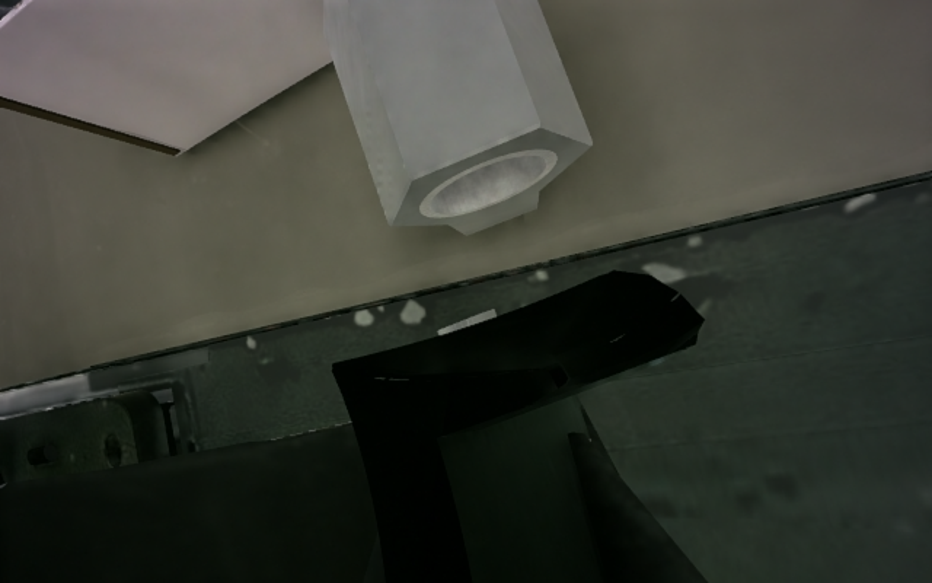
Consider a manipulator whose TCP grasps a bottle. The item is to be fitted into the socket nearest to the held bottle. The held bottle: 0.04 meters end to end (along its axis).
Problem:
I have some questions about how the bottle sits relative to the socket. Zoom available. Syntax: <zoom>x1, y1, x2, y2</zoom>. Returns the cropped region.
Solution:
<zoom>240, 30, 690, 480</zoom>
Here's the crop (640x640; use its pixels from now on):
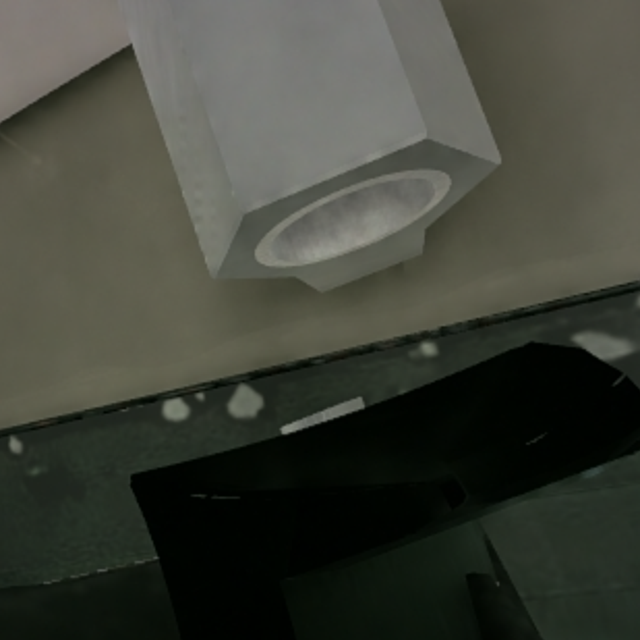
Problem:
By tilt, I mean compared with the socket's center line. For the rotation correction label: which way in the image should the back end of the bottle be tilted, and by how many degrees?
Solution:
Left, 2°
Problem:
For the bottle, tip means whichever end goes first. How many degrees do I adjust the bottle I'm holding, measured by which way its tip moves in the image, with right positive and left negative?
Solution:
2°
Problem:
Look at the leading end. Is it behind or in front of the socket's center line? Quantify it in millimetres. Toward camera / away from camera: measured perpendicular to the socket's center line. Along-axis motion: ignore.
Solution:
behind, 1 mm
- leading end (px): (320, 412)
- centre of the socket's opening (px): (352, 224)
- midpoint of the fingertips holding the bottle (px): (357, 497)
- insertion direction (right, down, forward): [-0.33, -0.94, 0.08]
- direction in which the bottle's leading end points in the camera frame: [-0.36, -0.93, 0.08]
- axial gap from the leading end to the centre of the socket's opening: 23 mm
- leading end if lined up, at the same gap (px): (409, 381)
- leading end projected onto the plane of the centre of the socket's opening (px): (266, 257)
